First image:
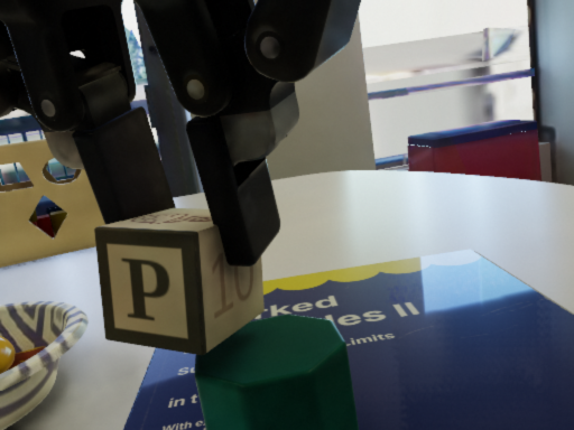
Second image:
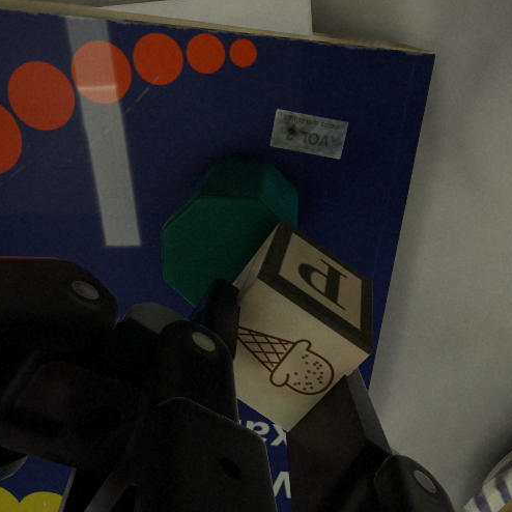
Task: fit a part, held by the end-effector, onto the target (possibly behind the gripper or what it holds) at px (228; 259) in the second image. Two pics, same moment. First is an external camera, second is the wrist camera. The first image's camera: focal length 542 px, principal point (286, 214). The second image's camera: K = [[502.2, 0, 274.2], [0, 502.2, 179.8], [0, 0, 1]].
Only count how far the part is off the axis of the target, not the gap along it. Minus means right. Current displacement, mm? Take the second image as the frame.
-19.7 mm
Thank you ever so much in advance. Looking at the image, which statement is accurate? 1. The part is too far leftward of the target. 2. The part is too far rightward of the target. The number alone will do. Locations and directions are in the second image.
2
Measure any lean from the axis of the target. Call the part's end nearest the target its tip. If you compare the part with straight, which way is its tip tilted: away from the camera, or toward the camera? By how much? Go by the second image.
Toward the camera, 3 degrees
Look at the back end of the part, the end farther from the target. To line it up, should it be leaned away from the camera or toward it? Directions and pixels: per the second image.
Toward it
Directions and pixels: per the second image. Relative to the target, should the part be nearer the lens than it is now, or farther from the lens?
Nearer
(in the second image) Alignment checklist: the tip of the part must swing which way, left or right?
left
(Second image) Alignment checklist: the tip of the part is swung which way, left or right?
right
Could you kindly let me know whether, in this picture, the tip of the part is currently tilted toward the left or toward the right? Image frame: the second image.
The tip is tilted toward the right.
